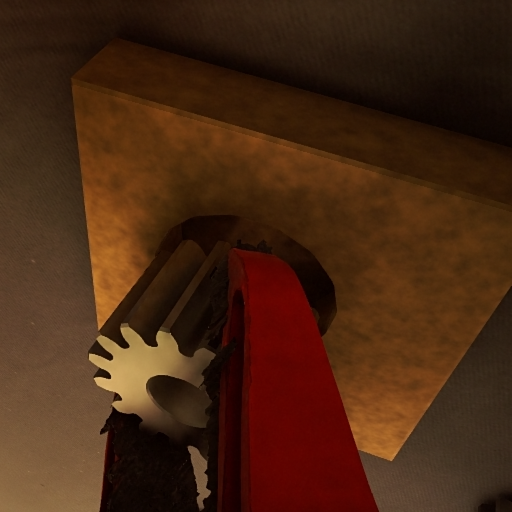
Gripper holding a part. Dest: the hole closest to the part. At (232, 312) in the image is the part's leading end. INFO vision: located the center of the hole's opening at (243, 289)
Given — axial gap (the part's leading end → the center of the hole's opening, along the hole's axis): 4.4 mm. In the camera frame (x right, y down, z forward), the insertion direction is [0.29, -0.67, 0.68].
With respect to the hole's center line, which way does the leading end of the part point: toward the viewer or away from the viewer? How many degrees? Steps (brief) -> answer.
If it were straight, the part would be seen about 53° from end-on
It's seen about 52° from end-on
Its back end leans 53 - 52 = 1° toward the viewer, so its leading end points away from the viewer
Final answer: Away, 1°

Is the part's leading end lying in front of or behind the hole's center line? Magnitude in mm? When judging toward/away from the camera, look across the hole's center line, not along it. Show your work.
Leading end at (232, 312), hole at (243, 289)
Gap along the axis ≈ 4.4 mm
Pushed straight in, it lands at (238, 298)
Its miss has a component of 9.8 px away from the viewer
Scale that way ≈ 2.79 px/mm
Offset = 9.8 / 2.79 = 3.5 mm
Final answer: Behind, 3.5 mm
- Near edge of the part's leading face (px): (259, 252)
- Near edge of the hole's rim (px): (270, 225)
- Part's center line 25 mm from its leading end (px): (182, 401)
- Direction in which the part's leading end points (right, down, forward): [0.36, -0.63, 0.69]
